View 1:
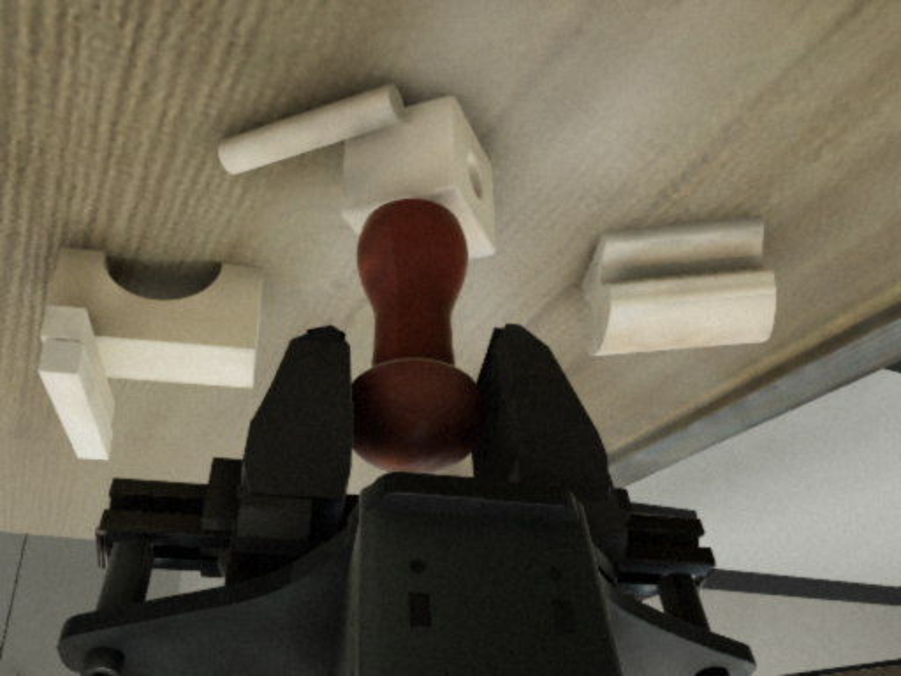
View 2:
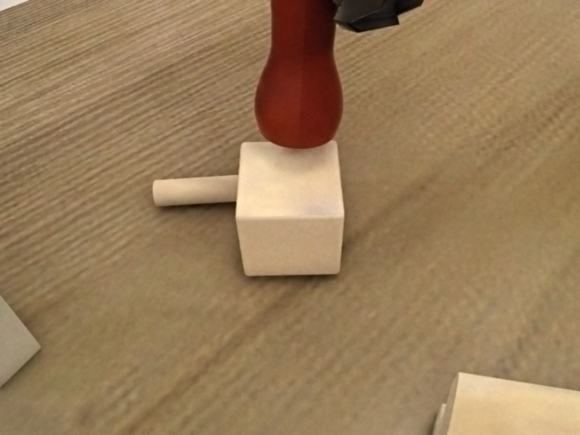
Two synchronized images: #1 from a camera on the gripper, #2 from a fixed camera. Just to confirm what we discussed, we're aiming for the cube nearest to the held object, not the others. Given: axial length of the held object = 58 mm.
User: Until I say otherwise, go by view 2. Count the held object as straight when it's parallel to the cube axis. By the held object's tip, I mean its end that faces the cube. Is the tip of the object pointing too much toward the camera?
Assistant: Yes

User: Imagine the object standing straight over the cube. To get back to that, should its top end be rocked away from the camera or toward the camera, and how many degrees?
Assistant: Toward the camera, 7 degrees.

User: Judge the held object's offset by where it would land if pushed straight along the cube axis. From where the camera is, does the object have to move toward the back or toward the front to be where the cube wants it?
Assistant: front

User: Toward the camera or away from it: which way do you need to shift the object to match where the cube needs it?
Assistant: Toward

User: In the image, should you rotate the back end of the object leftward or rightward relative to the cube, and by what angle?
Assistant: Leftward, 4°

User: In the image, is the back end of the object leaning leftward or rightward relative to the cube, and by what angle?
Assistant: Rightward, 4°

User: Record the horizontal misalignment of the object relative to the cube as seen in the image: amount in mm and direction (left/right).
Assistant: 2.7 mm right

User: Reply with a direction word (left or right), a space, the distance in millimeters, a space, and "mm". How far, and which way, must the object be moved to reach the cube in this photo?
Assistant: left 2.7 mm

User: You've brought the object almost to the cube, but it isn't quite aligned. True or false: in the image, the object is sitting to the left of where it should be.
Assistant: False
